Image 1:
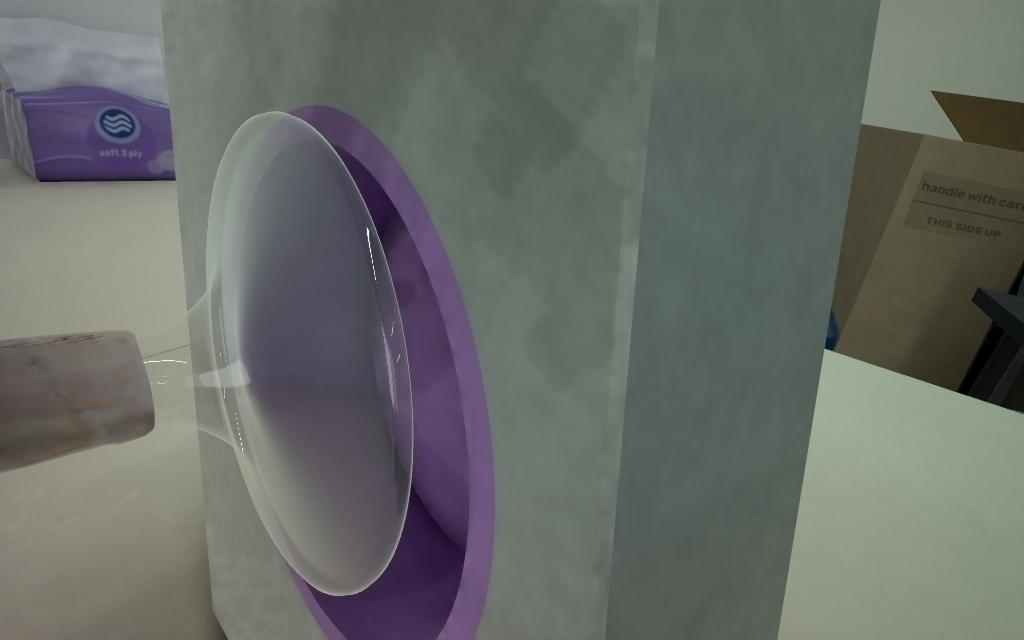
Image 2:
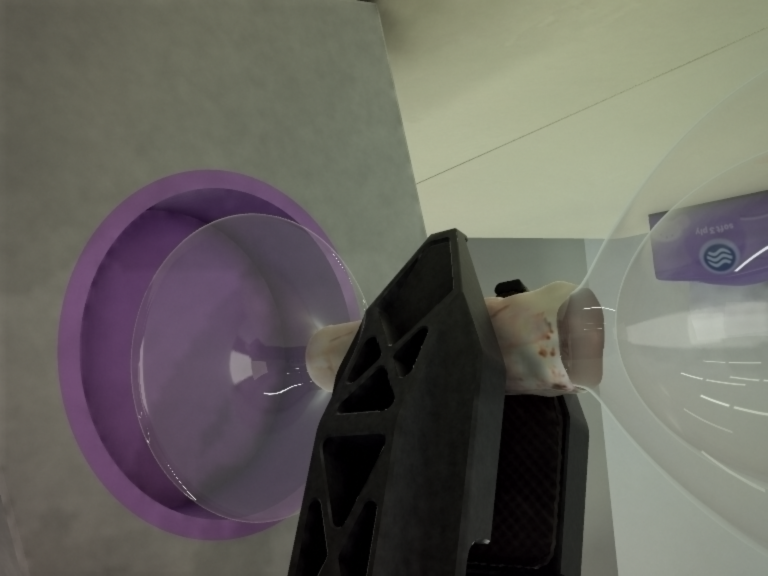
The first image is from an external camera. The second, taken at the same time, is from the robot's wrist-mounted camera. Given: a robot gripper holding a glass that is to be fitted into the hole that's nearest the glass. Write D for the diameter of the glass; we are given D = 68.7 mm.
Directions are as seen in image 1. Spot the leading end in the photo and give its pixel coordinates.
(292, 356)
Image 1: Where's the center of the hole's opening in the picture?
(319, 400)
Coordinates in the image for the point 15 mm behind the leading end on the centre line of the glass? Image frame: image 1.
(180, 375)
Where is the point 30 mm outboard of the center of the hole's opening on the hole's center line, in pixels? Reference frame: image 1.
(63, 455)
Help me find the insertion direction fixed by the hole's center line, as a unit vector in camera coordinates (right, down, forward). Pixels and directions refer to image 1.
[0.76, -0.12, 0.64]
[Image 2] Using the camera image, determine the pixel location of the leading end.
(269, 363)
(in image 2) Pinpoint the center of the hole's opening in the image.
(238, 349)
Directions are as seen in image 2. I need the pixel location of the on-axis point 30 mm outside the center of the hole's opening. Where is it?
(333, 340)
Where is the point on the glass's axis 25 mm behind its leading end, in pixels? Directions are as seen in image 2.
(347, 357)
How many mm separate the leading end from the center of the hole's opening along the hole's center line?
1.3 mm
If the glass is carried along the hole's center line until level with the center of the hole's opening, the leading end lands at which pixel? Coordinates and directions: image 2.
(265, 364)
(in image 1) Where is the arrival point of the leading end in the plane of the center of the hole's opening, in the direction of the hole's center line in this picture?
(300, 355)
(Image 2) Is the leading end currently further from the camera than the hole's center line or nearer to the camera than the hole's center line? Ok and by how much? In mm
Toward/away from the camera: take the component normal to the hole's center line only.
7.3 mm further
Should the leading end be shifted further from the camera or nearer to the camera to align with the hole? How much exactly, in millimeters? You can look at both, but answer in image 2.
7.3 mm nearer
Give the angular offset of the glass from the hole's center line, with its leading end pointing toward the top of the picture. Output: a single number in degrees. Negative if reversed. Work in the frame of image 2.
-0.3
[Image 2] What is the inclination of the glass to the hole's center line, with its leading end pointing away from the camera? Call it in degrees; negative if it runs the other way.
0.4
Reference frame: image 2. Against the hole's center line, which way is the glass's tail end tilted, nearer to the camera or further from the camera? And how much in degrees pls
0.4° nearer
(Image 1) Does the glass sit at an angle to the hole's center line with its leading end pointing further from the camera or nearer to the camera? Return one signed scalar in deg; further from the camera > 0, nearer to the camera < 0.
0.2
